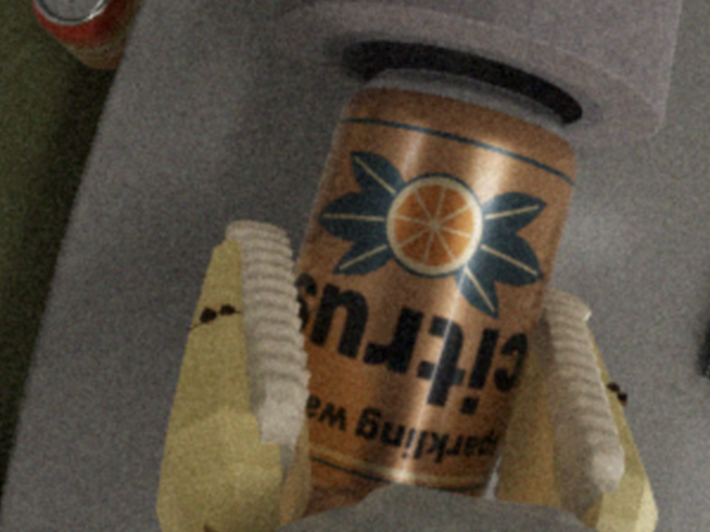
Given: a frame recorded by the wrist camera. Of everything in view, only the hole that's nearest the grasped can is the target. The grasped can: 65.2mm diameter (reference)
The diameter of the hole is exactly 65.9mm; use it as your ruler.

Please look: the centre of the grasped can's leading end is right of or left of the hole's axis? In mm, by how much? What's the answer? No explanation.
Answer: Right, 3.2 mm
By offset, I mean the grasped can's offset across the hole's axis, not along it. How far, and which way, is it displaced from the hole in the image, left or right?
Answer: 3.2 mm right
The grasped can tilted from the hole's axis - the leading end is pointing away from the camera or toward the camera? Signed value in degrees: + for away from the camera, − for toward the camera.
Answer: 0
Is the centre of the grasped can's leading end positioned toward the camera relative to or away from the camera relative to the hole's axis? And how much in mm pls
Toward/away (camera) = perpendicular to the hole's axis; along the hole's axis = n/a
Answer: Can't tell exactly from this view: somewhere between 1.0 mm toward and 10.0 mm away. A closer look or another angle would help.
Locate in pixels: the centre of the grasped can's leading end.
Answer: (469, 102)
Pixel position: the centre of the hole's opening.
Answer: (461, 88)
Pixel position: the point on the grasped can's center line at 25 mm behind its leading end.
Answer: (446, 191)
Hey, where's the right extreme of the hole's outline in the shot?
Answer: (580, 118)
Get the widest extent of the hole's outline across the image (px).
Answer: 248 px
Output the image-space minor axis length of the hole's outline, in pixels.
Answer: 62 px
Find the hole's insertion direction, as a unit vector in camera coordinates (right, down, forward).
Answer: [0.27, -0.94, 0.20]
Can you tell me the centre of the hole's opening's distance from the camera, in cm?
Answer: 19.5 cm
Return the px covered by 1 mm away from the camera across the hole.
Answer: 0.9
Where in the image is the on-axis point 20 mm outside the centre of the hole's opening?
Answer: (442, 160)
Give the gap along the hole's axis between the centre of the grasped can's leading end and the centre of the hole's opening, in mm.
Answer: 2.1 mm
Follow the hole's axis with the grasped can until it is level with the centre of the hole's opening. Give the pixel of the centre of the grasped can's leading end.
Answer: (471, 94)
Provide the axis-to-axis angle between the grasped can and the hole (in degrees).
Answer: 1°
